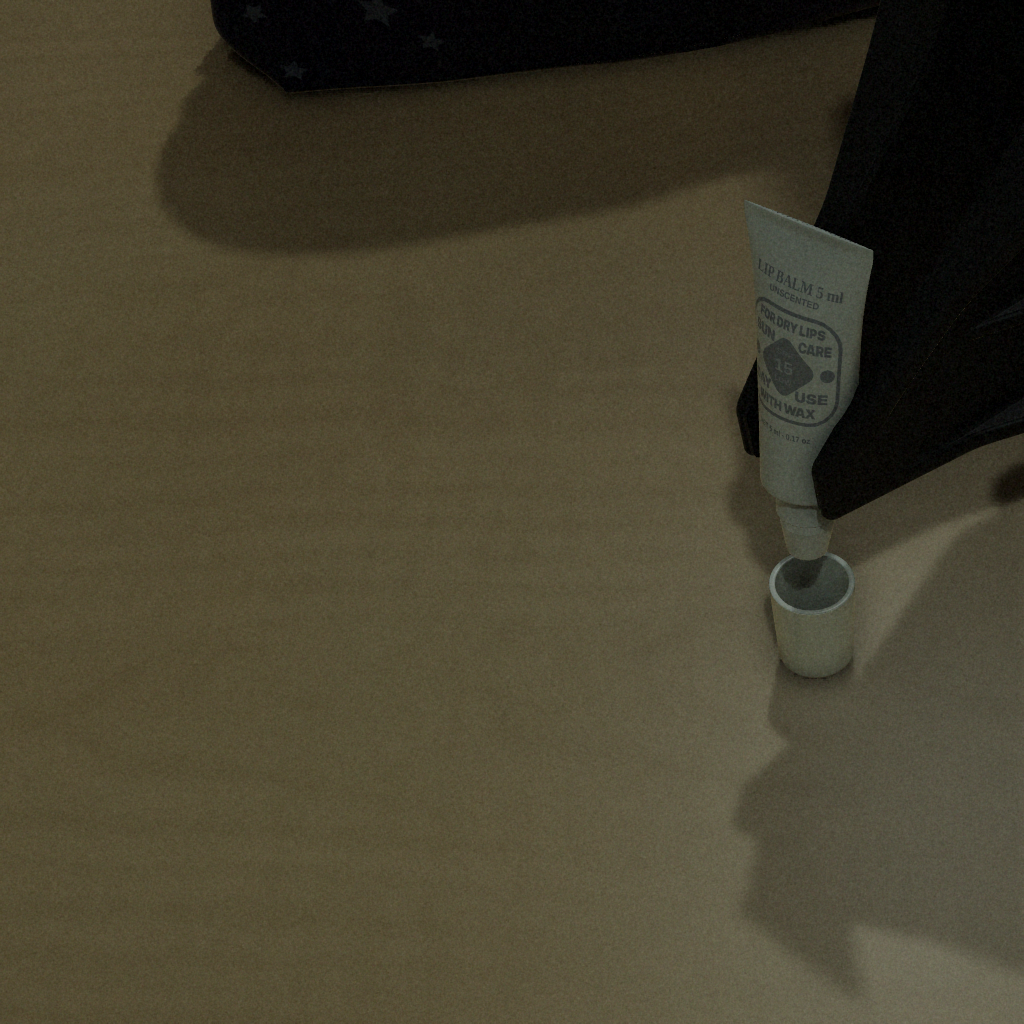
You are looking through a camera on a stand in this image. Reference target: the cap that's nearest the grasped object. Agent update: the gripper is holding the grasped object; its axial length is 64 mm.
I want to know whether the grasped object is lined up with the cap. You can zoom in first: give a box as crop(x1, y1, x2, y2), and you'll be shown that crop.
crop(580, 330, 970, 720)
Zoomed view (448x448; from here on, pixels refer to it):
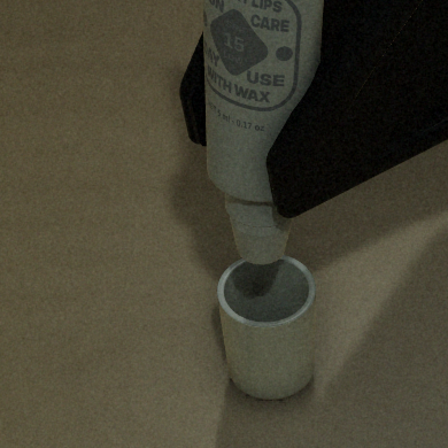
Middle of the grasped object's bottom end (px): [261, 252]
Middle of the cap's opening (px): [266, 289]
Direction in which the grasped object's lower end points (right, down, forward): [0.08, 0.78, 0.62]
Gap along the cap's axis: 15 mm
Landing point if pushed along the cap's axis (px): [266, 316]
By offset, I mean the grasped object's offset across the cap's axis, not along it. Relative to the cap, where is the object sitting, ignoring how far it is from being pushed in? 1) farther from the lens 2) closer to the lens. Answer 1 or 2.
2
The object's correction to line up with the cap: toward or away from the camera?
Away
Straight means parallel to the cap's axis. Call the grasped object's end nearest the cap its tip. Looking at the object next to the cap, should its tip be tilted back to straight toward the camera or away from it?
Its tip should be tilted back away from the camera.
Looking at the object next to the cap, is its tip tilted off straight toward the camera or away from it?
Its tip is tilted off toward the camera.
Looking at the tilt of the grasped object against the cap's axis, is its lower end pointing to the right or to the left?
Left
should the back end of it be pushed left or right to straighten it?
left
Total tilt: 9°
